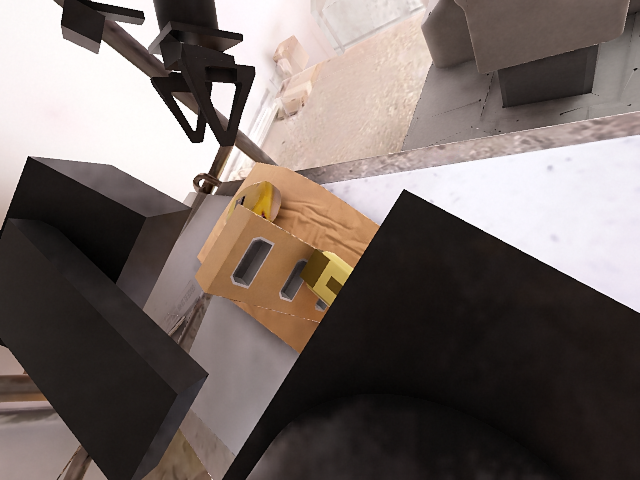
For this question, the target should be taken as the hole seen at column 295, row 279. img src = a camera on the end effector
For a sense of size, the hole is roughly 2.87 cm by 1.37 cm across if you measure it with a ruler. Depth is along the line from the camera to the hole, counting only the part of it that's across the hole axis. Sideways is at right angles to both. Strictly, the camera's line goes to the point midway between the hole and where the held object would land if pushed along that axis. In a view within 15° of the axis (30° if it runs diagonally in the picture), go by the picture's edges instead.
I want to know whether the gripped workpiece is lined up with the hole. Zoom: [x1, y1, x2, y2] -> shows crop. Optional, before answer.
[230, 200, 380, 350]
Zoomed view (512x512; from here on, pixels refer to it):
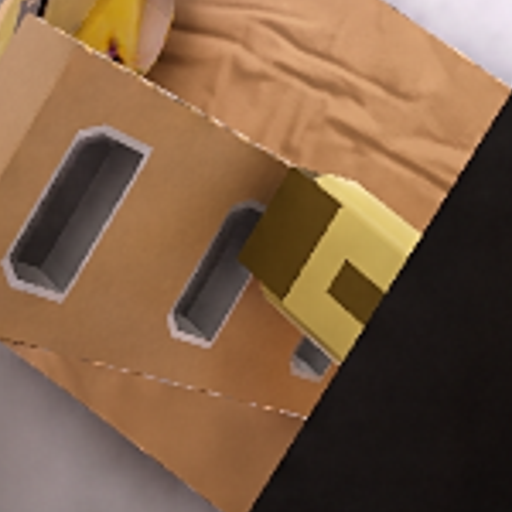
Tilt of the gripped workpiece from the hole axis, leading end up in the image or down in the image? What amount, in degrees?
up, 5°
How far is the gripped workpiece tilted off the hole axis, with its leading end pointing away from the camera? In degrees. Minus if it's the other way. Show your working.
Leading end at [283, 216]
20 mm back along its center line: [349, 274]
If it were straight, that would be at [347, 259]
The difference has a component of 10.6 px farther from the camera
At about 3.4 px/mm, that's 10.6 / 3.4 = 3.1 mm
Its tail end leans asin(3.1 / 20) = 9° that way, so its leading end points closer to the camera
Answer: -9
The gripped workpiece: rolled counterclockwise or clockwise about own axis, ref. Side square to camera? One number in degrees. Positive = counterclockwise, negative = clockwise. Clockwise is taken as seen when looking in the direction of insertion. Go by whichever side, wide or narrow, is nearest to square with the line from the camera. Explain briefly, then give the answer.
Across its leading end, its midline runs from [256, 262] to [311, 170]
Square to the camera, that would run from [247, 258] to [319, 175]
So it's rolled about 17° counterclockwise
Answer: 17
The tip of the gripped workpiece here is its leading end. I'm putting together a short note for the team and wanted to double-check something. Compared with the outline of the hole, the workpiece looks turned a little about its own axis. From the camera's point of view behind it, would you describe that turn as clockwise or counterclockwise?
Counterclockwise
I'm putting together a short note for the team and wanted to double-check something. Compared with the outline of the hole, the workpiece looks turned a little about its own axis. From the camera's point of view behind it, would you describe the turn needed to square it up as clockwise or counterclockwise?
Clockwise
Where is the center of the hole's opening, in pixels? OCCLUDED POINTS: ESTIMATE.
[224, 272]
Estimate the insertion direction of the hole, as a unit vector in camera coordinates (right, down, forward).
[-0.62, -0.34, 0.71]
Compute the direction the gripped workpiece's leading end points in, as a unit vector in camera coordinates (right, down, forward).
[-0.63, -0.48, 0.61]
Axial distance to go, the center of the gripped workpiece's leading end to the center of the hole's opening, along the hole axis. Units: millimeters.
4.3 mm
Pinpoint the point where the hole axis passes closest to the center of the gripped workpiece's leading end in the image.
[236, 282]
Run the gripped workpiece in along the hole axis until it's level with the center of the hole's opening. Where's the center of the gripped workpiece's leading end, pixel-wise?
[270, 208]
